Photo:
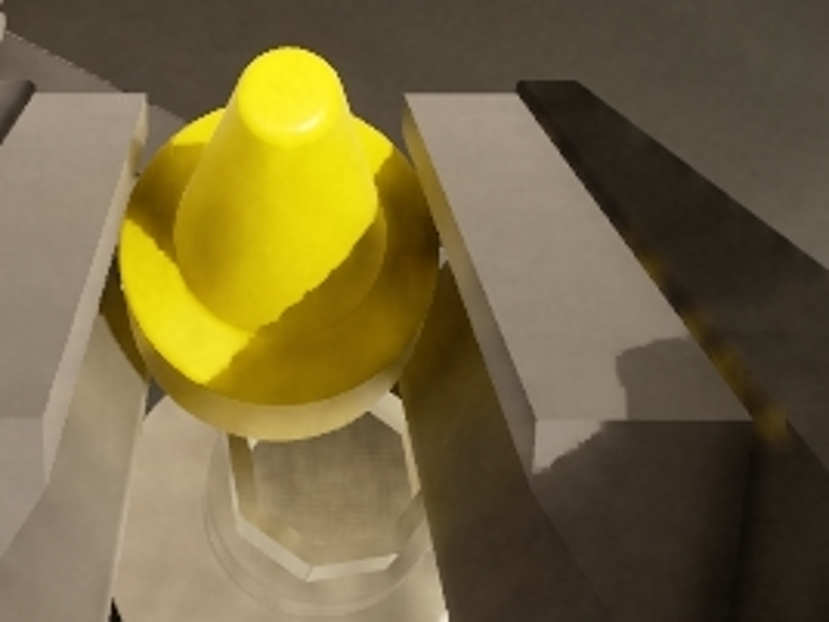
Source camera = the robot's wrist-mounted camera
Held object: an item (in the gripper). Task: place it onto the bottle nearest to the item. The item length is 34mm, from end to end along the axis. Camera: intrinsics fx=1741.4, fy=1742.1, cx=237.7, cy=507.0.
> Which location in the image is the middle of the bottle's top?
(337, 456)

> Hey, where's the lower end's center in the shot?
(275, 301)

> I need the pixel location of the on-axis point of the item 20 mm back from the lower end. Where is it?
(282, 195)

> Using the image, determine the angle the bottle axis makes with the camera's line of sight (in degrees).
11°

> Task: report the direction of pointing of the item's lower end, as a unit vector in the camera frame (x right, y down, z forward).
[0.00, 0.19, 0.98]

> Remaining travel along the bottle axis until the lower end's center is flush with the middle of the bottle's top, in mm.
Hard to tell when looking along the axis: roughly 0 to 12 mm. A look from the side would help.

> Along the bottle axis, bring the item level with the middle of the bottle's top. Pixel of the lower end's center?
(274, 307)

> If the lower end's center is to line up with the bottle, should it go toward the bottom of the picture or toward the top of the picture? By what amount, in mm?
Down, 10 mm

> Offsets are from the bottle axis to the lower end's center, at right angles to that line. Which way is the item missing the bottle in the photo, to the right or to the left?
It's missing it to the left.

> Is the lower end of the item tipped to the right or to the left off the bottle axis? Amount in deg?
Right, 1°

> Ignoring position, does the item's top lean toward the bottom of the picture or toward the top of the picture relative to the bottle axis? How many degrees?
Up, 2°

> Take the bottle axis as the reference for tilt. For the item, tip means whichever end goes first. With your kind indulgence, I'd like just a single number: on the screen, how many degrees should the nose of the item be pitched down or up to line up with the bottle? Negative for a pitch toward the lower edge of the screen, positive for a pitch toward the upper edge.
+2°
